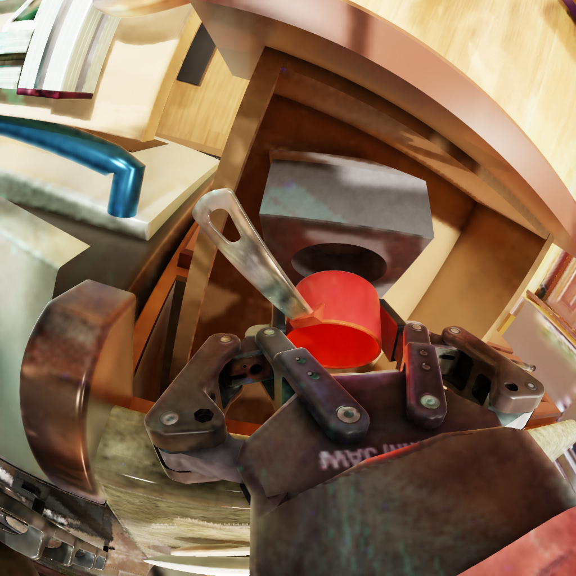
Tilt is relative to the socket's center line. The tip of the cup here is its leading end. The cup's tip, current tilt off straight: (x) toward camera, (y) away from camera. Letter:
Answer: y

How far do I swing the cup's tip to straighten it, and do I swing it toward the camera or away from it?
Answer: 18°, toward the camera

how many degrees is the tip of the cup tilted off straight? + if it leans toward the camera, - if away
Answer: -18°

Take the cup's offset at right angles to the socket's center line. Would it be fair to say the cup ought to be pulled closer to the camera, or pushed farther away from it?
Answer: pulled
